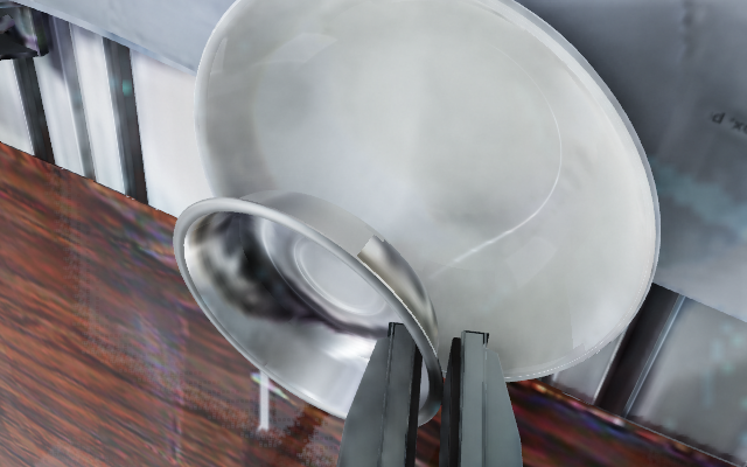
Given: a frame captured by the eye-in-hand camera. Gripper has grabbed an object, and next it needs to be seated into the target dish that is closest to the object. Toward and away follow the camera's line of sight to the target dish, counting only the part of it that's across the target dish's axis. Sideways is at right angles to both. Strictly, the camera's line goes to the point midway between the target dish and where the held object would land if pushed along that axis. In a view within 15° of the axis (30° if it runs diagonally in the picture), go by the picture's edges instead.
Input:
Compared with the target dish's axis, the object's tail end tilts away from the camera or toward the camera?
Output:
away
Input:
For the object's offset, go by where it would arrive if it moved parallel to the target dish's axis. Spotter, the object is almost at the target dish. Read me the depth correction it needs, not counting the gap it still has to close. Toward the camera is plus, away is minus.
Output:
+20.5 mm
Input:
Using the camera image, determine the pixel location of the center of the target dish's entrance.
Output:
[398, 201]
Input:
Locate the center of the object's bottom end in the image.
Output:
[340, 273]
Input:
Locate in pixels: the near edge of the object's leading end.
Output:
[380, 225]
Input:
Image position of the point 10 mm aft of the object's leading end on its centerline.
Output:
[314, 306]
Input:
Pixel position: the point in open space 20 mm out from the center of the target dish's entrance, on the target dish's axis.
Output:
[350, 259]
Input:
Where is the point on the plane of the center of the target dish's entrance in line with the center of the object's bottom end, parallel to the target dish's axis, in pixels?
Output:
[356, 253]
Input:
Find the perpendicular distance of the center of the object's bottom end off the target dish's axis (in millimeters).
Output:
20.5 mm
